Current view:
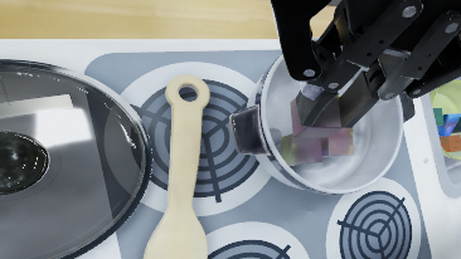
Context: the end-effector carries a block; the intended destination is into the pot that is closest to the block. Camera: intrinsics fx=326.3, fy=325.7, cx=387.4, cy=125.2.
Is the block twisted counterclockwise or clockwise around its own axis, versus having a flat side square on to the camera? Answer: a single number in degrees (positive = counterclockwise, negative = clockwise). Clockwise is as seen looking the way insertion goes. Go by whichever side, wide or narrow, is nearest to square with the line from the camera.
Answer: -34.6
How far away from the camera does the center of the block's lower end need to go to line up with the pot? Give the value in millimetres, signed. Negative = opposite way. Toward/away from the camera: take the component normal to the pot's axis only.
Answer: 32.3
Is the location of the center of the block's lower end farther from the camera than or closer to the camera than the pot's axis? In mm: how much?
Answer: 32.3 mm closer
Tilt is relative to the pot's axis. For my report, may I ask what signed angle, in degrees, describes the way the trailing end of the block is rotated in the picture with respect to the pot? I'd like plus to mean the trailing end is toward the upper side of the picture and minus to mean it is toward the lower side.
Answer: +7.5°
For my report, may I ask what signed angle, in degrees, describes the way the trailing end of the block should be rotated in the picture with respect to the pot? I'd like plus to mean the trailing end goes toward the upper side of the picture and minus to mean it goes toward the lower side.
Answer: -7.5°
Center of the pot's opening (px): (343, 113)
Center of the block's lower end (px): (308, 120)
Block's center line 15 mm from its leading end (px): (317, 113)
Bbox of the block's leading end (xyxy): [289, 102, 326, 137]
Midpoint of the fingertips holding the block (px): (323, 114)
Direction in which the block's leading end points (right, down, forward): [-0.59, 0.28, 0.76]
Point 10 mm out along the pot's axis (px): (349, 111)
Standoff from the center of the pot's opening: 5.7 mm
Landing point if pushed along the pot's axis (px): (305, 121)
